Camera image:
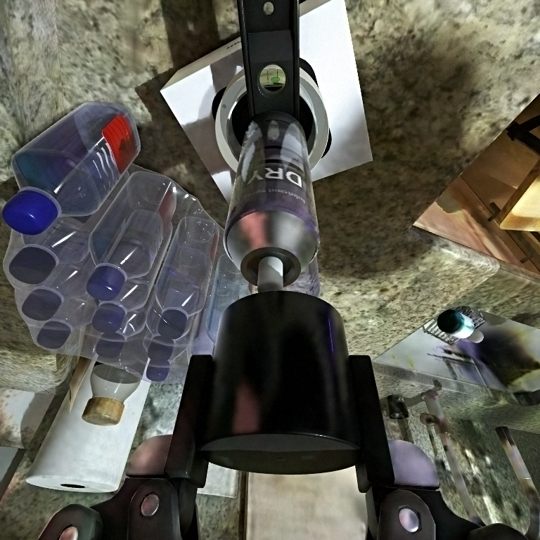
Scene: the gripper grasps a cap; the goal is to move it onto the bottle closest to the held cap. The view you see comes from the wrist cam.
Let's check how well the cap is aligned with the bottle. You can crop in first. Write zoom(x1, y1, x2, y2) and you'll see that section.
zoom(170, 270, 350, 450)
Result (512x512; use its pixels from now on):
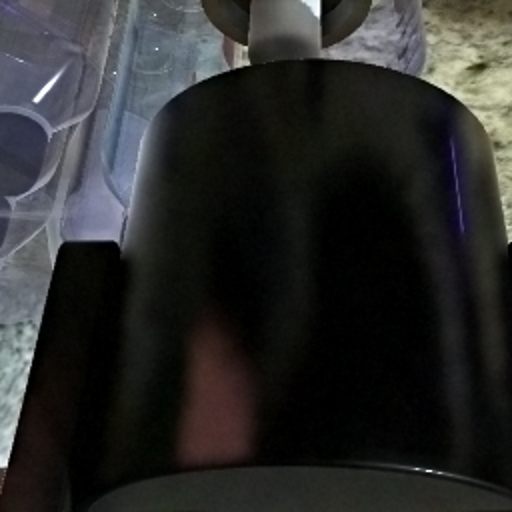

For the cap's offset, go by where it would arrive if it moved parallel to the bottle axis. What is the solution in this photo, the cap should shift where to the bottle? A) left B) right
A

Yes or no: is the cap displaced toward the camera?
No

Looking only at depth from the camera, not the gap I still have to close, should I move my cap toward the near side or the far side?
Toward the near side.

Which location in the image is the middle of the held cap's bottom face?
(314, 170)

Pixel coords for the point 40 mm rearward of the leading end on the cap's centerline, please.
(313, 471)

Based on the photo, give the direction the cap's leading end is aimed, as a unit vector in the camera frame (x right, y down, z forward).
[0.03, -0.72, 0.70]

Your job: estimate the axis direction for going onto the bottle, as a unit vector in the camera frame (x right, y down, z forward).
[0.02, -0.72, 0.69]

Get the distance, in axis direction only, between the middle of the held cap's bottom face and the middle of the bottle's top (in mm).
19.7 mm

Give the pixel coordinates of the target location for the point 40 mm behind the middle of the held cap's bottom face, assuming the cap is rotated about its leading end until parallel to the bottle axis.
(316, 472)

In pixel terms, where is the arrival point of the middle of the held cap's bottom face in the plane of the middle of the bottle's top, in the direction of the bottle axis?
(314, 66)

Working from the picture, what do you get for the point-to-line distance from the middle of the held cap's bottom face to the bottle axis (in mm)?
5.1 mm

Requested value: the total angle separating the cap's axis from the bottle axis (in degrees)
0.7 deg
